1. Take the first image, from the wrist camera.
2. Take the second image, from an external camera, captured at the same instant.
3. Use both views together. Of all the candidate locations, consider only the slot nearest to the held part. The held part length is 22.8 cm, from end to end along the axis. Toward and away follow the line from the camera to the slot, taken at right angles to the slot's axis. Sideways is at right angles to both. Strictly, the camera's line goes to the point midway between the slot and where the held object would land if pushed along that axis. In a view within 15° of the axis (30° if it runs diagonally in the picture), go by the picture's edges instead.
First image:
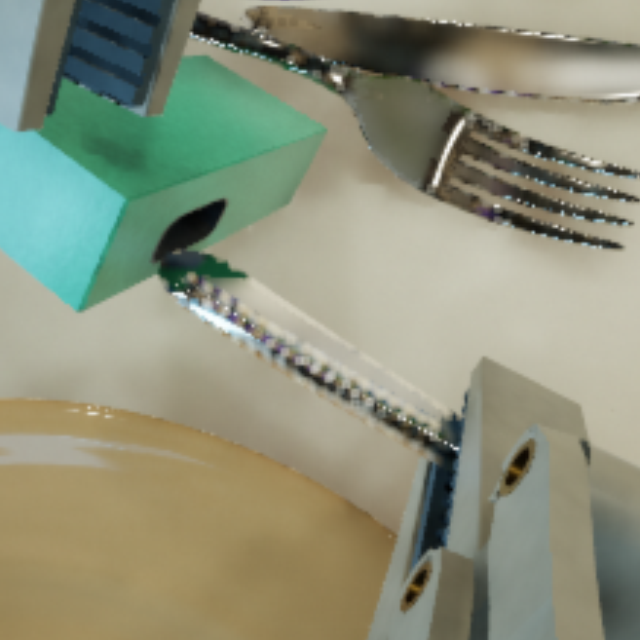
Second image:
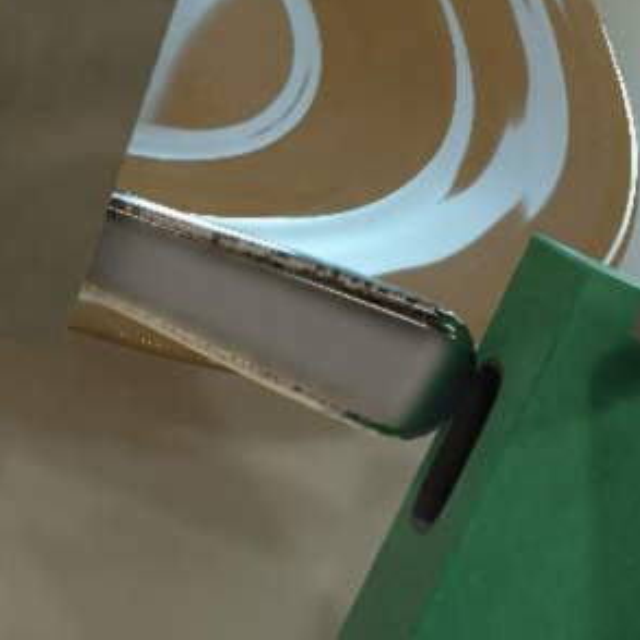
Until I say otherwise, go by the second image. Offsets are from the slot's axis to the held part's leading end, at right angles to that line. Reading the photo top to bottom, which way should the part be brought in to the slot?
Toward the bottom
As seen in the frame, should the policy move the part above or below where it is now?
Below
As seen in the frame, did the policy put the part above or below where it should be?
Above
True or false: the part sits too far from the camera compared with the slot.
True
